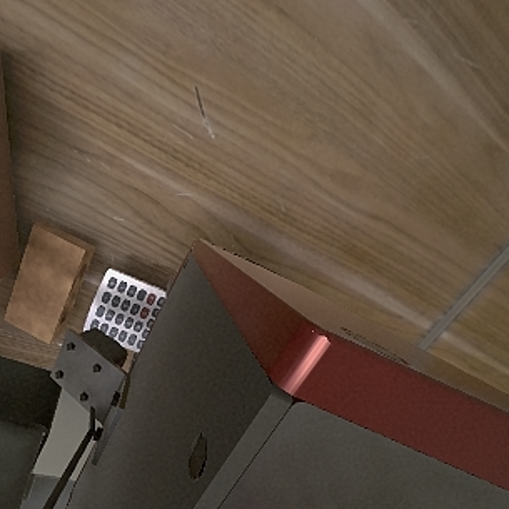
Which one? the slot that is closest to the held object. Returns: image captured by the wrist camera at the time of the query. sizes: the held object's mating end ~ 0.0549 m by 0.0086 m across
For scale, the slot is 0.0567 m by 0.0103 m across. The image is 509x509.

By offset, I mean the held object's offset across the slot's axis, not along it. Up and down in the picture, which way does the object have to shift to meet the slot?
Down
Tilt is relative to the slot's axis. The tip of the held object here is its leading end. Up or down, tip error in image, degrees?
Down 5°
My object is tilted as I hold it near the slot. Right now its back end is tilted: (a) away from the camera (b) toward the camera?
a
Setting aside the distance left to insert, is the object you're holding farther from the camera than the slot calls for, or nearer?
Nearer
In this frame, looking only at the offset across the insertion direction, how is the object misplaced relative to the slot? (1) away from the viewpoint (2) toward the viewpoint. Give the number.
2
